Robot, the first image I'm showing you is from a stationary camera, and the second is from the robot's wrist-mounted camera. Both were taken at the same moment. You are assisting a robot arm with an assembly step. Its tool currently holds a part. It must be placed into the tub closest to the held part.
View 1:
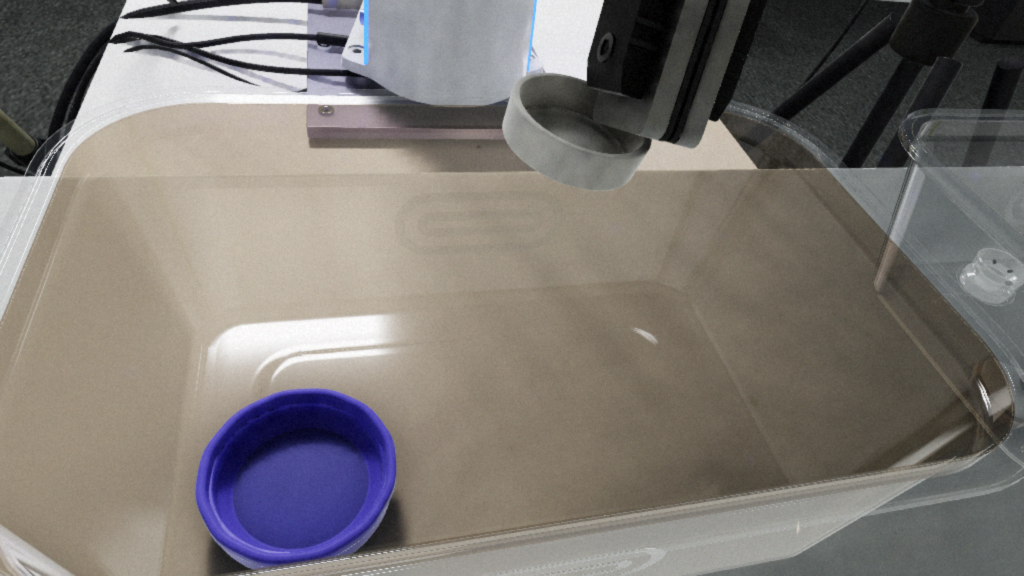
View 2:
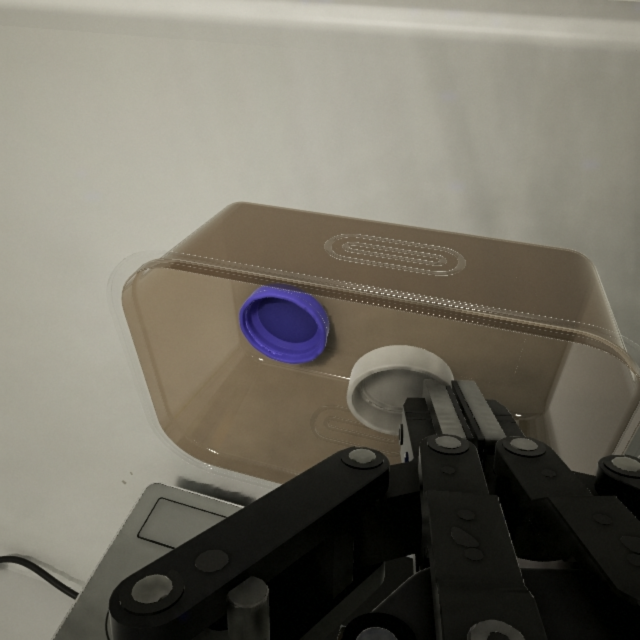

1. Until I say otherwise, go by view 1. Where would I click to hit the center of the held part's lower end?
(568, 146)

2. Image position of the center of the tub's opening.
(526, 248)

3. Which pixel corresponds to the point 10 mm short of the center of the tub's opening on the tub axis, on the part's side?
(535, 206)

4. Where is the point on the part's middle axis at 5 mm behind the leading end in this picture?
(577, 127)

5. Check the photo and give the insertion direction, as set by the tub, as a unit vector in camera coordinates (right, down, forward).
[-0.14, 0.70, 0.70]

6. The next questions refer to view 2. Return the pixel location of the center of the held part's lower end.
(401, 380)

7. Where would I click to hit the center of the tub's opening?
(351, 421)

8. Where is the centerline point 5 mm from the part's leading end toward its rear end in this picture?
(400, 393)

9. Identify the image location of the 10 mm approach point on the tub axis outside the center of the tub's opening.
(343, 444)

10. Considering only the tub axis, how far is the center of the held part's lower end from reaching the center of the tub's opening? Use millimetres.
3.3 mm

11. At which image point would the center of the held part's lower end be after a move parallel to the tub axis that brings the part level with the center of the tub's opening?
(403, 373)

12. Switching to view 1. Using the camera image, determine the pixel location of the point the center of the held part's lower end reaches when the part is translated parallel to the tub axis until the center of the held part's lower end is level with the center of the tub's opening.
(565, 159)

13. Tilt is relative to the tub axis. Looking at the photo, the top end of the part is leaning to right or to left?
right

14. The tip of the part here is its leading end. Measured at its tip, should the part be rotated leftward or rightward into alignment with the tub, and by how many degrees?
Rightward, 9°

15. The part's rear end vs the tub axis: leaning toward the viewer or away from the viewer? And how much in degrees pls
Away, 2 deg

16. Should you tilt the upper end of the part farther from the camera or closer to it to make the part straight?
closer

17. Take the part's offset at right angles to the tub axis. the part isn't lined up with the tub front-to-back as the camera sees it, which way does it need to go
forward, toward the camera

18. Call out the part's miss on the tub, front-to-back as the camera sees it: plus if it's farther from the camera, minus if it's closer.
+32.0 mm

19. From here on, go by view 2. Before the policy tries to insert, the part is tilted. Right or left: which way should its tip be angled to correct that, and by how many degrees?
Right, 10 degrees

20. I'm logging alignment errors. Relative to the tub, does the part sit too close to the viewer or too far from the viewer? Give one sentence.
It sits too close to the viewer.

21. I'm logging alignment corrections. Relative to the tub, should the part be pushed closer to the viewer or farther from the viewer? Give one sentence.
It should be pushed farther from the viewer.
